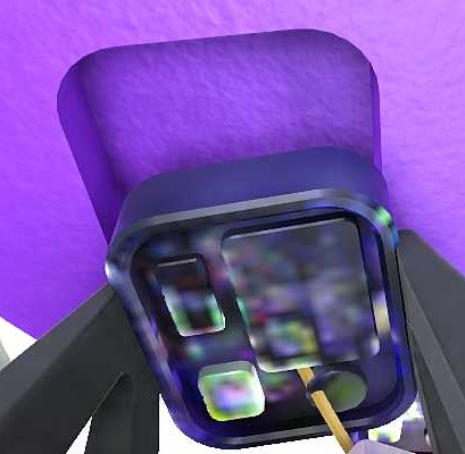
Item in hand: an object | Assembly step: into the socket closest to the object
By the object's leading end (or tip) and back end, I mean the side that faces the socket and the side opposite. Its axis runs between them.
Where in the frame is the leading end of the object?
[276, 284]
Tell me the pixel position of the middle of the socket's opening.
[239, 199]
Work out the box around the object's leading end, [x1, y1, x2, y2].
[103, 132, 412, 401]
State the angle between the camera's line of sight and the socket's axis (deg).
39 degrees
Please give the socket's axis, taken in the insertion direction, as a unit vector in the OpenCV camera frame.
[-0.08, -0.65, 0.75]
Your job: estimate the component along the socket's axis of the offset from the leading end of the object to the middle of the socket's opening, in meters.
0.0021 m
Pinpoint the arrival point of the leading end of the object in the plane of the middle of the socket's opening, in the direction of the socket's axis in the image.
[276, 275]
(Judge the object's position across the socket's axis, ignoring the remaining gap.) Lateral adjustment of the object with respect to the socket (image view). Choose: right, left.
Left
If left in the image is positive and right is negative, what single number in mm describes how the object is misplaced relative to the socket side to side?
-5.9 mm
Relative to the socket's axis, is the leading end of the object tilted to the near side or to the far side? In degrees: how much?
far side, 5 degrees
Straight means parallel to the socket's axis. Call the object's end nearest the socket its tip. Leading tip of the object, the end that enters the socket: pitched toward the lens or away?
Away
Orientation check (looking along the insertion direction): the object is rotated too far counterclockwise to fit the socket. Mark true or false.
True
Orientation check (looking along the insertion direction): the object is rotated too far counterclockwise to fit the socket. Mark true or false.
True
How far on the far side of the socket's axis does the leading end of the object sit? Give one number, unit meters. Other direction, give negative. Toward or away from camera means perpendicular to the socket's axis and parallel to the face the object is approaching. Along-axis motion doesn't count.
+0.0159
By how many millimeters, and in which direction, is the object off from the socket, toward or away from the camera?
15.9 mm away from the camera
